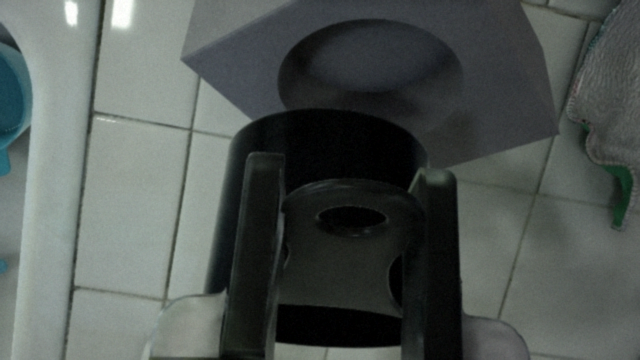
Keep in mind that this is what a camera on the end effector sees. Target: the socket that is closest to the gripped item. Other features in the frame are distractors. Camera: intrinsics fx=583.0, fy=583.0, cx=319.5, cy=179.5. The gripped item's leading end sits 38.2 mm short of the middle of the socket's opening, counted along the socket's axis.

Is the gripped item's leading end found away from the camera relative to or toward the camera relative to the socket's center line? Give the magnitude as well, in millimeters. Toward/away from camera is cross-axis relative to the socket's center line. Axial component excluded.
Toward, 7.5 mm
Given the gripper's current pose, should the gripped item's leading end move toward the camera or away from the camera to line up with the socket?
Away
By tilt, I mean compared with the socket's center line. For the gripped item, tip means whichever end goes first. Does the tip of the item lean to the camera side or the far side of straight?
It leans to the camera side, by 9°.
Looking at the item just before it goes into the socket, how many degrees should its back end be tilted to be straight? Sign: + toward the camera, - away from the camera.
+9°
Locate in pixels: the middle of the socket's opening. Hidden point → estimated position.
(369, 90)
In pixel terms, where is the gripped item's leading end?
(328, 155)
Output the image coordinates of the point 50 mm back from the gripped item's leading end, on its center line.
(319, 294)
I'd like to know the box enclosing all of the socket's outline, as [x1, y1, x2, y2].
[277, 18, 464, 145]
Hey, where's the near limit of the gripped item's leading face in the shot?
(326, 104)
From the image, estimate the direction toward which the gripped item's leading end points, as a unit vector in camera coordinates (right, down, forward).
[0.07, -0.91, 0.41]
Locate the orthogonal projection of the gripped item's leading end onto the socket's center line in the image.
(367, 169)
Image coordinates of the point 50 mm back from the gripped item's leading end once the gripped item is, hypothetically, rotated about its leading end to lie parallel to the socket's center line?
(319, 286)
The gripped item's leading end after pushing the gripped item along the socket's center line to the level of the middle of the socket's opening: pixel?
(333, 76)
